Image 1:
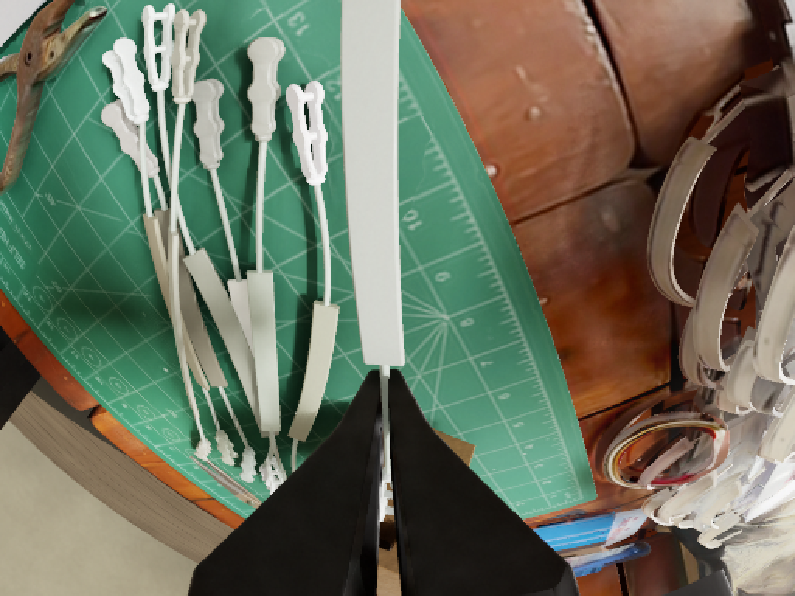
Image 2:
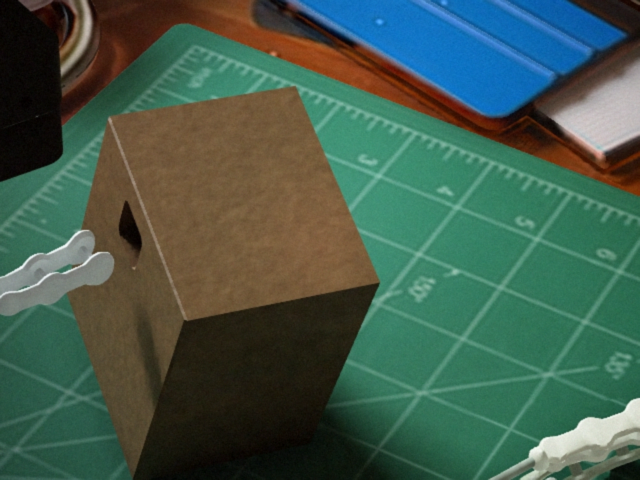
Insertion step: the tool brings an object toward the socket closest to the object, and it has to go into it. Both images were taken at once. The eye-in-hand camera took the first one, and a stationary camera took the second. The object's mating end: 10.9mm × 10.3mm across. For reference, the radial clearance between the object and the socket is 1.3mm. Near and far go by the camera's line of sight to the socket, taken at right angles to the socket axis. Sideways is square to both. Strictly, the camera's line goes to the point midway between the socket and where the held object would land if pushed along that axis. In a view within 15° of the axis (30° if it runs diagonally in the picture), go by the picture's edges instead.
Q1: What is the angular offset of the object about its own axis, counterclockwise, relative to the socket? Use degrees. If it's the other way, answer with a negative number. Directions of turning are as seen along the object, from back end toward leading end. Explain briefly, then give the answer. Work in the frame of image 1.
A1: Across its leading end, its midline runs from [380, 513] to [405, 517]
Matched to the socket, that would run from [380, 511] to [404, 519]
So it's rolled about 11° counterclockwise
=> +11
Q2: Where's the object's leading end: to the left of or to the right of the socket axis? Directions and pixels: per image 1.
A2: Right
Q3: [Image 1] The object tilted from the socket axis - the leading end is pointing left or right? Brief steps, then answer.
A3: Leading end at [392, 515]
50 mm back along its center line: [382, 442]
If it were straight, that would be at [423, 452]
The difference has a component of 40.8 px left
At about 3.36 px/mm, that's 40.8 / 3.36 = 12.1 mm
Its back end leans asin(12.1 / 50) = 14° that way, so its leading end points right
=> Right
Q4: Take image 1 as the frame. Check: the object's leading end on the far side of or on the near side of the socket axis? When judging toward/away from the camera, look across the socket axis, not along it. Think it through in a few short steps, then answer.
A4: Image 1: leading end at [392, 515], socket at [382, 532]
Image 2: leading end at [104, 252], socket at [129, 235]
Let g be the gap along the axis, d the offset away from image 1's camera, and s the offset to the right in image 1
s ≈ 0.6 mm
In image 1 it looks 7.9 mm out along the axis: 0.38 g + 0.93 d = 7.9
In image 2 it looks 6.6 mm out along the axis: 0.96 g + 0.25 d + 0.15 s = 6.6
Solving: g = 5.1 mm, d = 6.4 mm
=> Far side
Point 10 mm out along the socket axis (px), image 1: [387, 523]
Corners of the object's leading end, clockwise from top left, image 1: [382, 505], [407, 508], [403, 526], [377, 522]
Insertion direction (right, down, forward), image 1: [-0.19, 0.80, 0.57]
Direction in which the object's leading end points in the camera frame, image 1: [0.05, 0.85, 0.53]
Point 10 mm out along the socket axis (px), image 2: [88, 243]
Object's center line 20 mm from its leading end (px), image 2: [30, 283]
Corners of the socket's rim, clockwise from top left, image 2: [125, 196], [143, 242], [134, 274], [117, 229]
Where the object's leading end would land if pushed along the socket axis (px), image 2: [124, 248]
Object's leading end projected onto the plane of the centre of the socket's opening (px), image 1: [390, 520]
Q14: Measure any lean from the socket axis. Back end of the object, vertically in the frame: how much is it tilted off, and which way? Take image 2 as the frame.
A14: 11°, down
